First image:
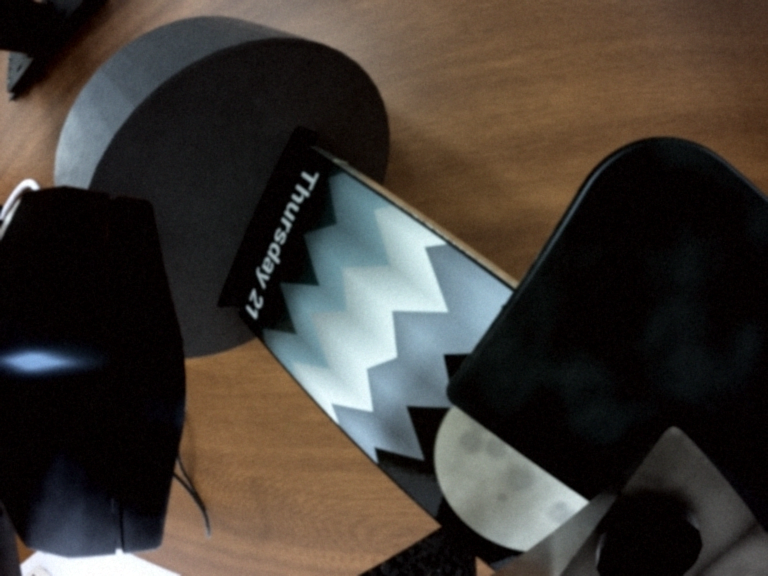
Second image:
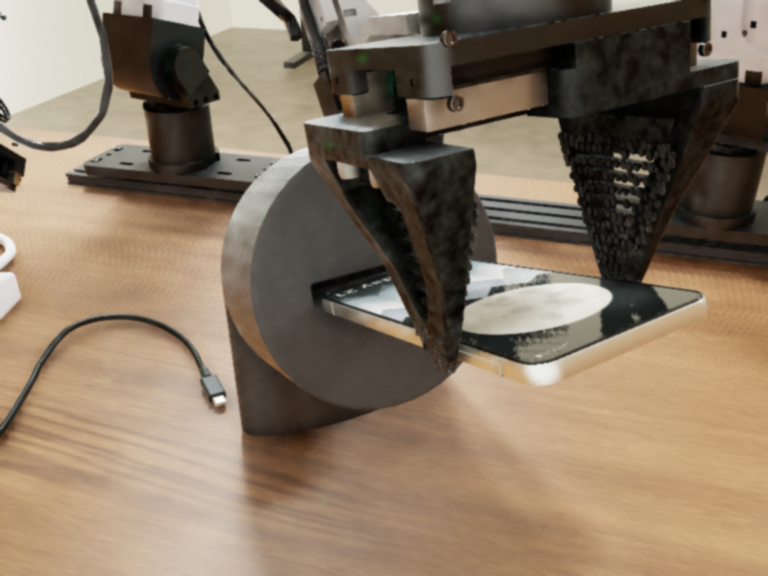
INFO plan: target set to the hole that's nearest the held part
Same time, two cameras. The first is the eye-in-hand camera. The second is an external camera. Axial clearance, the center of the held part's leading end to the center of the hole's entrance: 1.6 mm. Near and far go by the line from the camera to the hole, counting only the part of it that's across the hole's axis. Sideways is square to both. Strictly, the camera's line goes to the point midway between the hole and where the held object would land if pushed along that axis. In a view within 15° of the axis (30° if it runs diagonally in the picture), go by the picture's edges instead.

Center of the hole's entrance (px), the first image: (262, 224)
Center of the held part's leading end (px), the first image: (267, 229)
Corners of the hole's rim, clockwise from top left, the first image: (296, 125), (319, 134), (238, 305), (215, 308)
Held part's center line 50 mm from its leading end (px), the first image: (358, 314)
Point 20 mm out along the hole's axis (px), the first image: (293, 255)
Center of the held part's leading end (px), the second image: (384, 281)
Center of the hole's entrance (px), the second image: (383, 276)
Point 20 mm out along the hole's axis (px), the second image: (402, 281)
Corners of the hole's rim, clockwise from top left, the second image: (309, 284), (448, 247), (451, 270), (314, 308)
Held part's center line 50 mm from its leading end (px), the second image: (435, 293)
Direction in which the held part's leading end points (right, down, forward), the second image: [-0.44, -0.11, 0.89]
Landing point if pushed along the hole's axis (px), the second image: (382, 281)
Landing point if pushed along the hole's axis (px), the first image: (264, 227)
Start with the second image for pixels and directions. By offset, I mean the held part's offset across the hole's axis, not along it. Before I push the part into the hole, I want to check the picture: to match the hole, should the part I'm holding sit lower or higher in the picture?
higher
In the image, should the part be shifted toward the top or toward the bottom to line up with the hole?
Toward the top
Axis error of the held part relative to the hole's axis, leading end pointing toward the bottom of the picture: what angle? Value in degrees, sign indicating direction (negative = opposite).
+1
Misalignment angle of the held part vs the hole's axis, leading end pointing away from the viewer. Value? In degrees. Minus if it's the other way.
0
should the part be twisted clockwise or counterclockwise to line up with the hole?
clockwise
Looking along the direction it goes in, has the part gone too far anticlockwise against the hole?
Yes
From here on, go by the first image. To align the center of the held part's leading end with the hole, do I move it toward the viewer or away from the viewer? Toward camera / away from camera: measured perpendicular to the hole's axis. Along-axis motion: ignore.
Toward
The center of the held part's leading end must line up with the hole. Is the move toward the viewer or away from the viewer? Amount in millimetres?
Toward, 2 mm
